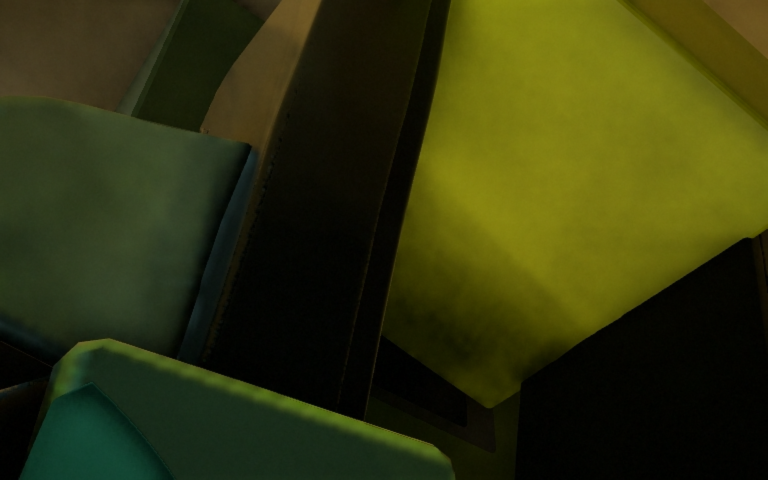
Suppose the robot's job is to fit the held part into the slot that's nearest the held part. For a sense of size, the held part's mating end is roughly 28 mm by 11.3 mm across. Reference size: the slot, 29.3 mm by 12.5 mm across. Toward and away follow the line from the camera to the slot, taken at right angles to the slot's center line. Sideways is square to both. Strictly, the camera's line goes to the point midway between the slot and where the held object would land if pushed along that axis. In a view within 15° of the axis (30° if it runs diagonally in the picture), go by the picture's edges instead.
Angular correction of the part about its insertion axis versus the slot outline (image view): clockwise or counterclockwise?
counterclockwise

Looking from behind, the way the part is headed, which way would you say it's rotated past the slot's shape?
Clockwise.

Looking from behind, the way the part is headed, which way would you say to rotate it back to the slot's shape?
Counterclockwise.

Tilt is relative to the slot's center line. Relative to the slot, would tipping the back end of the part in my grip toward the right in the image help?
No

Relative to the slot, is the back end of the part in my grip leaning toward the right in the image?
Yes

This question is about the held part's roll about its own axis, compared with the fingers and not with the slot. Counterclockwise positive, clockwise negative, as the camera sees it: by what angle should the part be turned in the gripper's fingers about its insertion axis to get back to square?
9°

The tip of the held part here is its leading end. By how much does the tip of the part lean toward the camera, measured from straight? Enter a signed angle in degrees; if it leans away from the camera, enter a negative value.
-3°

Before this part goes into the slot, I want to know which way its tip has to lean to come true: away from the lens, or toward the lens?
Toward the lens

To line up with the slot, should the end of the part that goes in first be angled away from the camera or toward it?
toward
